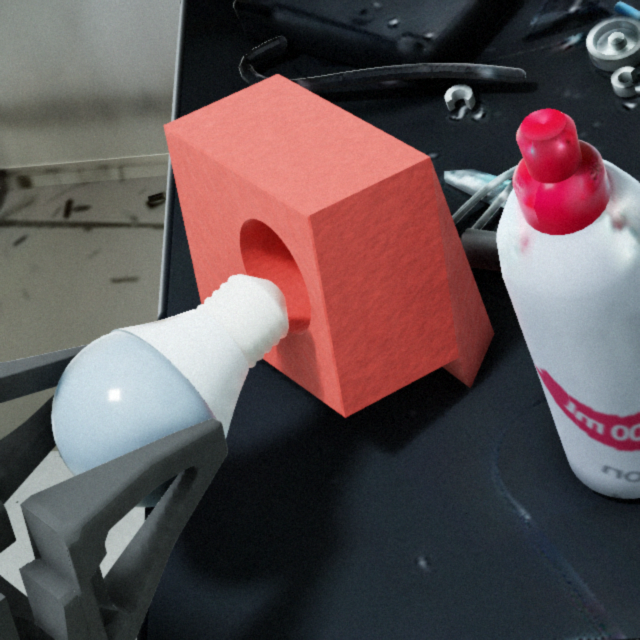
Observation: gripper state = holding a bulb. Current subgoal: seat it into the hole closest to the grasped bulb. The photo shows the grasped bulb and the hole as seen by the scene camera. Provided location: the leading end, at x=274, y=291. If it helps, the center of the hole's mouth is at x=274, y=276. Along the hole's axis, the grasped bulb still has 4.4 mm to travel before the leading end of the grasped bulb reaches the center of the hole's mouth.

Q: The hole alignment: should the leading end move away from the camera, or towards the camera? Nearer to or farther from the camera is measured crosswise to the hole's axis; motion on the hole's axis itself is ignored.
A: away
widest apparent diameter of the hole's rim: 127 px
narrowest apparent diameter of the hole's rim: 50 px

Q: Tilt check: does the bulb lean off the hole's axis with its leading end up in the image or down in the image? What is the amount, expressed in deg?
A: up, 15 degrees

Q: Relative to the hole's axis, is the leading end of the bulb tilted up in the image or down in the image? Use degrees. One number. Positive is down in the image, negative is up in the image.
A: -15
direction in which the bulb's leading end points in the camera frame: [0.68, -0.64, 0.37]
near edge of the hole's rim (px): x=298, y=265
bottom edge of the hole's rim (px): x=302, y=333

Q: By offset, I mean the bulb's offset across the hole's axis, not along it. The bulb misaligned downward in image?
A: Yes

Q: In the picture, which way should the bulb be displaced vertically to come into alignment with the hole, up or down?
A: Up
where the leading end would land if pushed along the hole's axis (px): x=285, y=286
